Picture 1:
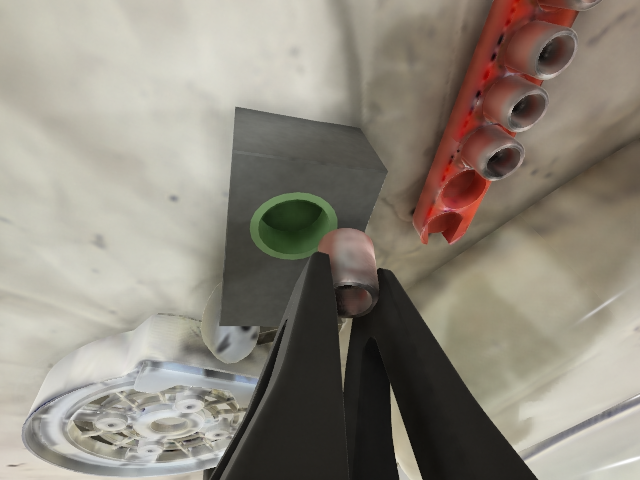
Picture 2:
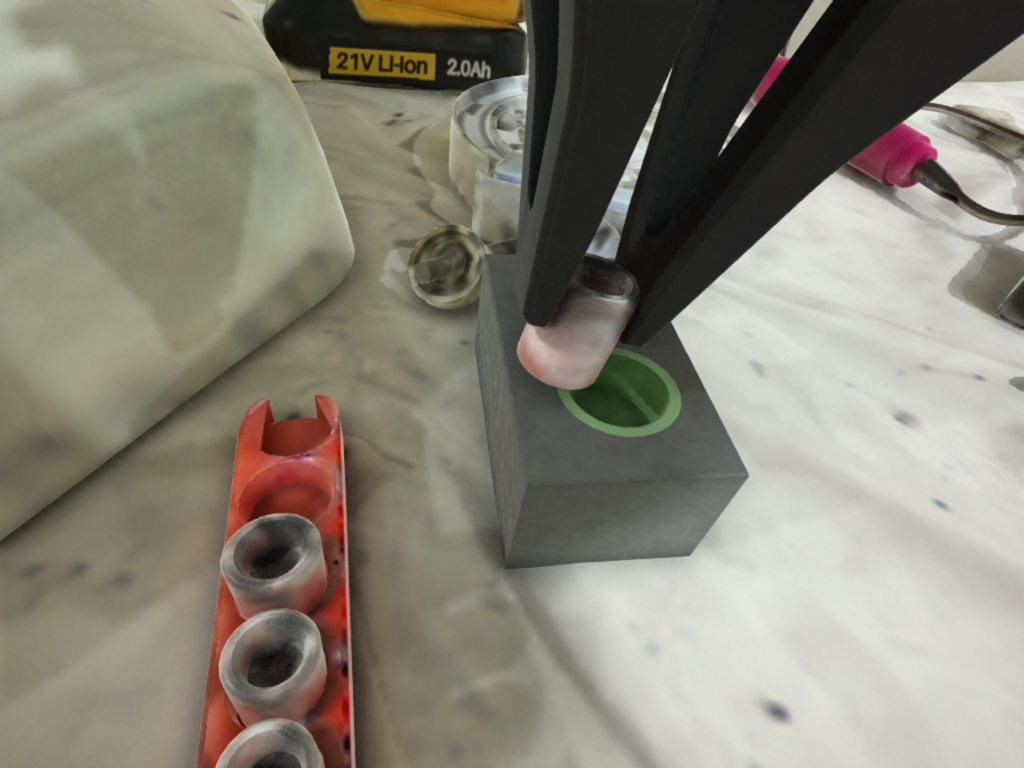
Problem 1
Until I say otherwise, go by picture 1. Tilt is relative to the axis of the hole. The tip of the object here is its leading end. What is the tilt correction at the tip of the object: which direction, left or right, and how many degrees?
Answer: Left, 10°
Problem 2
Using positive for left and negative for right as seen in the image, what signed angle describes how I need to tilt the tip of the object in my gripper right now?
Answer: 10°
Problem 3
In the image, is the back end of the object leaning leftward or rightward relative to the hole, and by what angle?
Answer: Leftward, 10°
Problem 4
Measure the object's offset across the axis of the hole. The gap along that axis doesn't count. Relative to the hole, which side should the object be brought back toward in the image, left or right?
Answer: Left
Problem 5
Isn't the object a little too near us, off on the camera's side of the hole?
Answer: No
